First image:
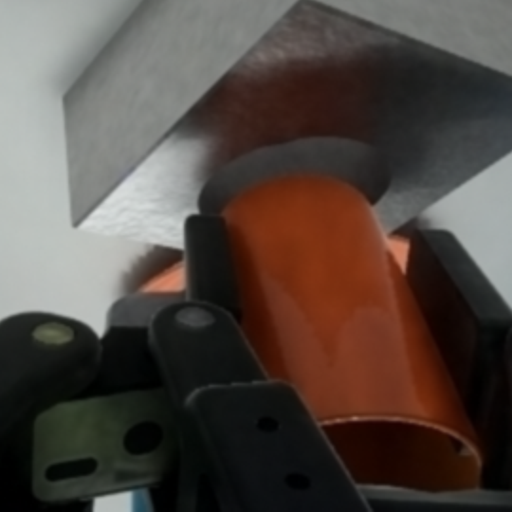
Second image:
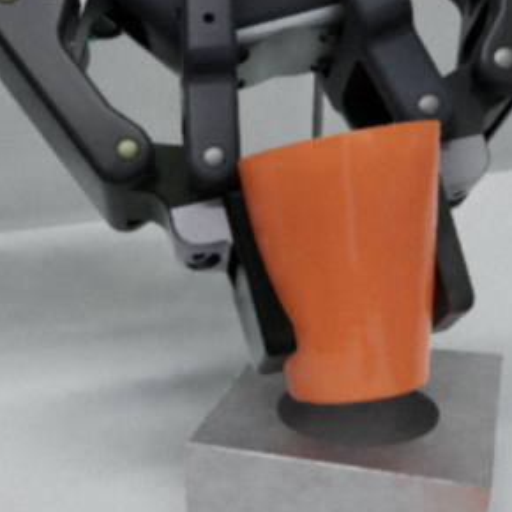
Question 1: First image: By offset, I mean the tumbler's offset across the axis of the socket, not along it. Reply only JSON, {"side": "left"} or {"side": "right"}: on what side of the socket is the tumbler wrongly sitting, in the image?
{"side": "left"}
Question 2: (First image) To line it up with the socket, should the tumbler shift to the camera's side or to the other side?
the camera's side
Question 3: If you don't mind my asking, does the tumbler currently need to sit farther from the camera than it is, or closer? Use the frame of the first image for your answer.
closer
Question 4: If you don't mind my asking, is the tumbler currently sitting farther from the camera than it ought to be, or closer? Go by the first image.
farther
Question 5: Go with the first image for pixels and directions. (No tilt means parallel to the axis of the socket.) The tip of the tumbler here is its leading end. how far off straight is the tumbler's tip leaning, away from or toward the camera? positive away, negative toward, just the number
+15°
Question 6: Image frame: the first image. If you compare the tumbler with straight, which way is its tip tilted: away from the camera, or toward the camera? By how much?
Away from the camera, 15 degrees
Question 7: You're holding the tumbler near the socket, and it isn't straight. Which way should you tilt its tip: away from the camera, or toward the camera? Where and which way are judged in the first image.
toward
